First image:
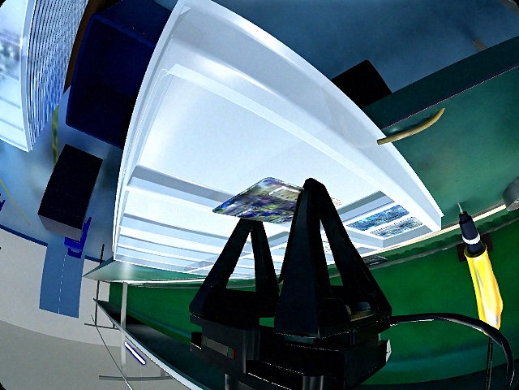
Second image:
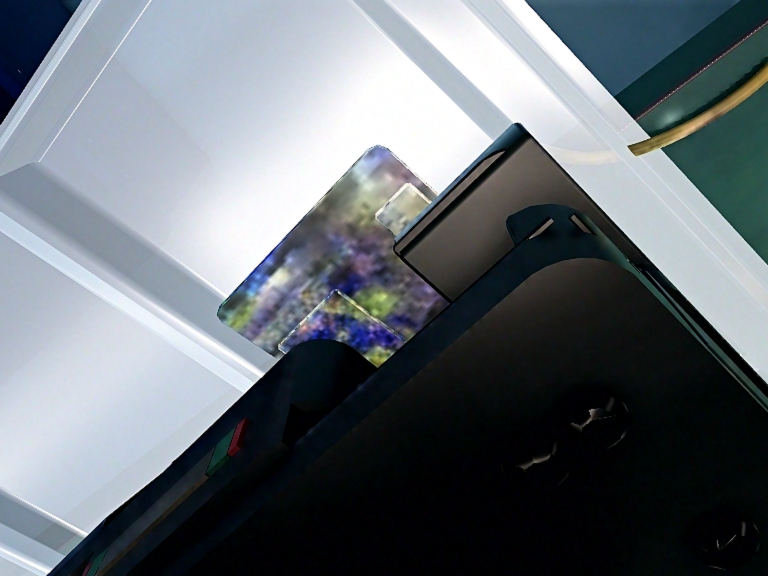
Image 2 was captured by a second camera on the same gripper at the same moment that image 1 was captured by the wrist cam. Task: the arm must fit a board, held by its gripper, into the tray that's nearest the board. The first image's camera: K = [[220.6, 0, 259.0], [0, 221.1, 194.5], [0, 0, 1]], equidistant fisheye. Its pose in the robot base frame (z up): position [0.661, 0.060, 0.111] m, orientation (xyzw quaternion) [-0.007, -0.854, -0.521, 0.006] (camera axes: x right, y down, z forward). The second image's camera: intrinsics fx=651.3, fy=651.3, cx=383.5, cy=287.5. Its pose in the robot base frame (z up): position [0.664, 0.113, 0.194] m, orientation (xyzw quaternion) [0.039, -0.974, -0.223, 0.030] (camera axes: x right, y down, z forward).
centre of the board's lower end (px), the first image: (278, 206)
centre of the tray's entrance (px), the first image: (278, 194)
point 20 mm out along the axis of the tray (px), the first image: (280, 225)
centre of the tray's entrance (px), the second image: (395, 276)
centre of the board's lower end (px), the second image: (395, 312)
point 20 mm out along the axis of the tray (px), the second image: (400, 315)
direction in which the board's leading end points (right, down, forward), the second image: [-0.06, -0.51, 0.86]
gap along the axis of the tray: 4.5 mm
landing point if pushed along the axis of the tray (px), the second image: (394, 304)
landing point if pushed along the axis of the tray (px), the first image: (278, 200)
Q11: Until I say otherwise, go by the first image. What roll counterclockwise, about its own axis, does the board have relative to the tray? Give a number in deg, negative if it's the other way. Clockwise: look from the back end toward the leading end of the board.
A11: -1
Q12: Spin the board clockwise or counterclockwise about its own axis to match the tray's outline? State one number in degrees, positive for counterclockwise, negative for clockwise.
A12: +1
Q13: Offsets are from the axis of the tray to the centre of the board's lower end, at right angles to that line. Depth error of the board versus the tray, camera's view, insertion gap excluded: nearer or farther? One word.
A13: farther
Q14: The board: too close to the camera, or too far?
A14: Too far
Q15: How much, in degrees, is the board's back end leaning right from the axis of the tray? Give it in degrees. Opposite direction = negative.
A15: +1
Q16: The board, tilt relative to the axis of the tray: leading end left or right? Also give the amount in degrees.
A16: 1° left
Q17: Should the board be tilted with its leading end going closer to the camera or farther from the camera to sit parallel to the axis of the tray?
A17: farther
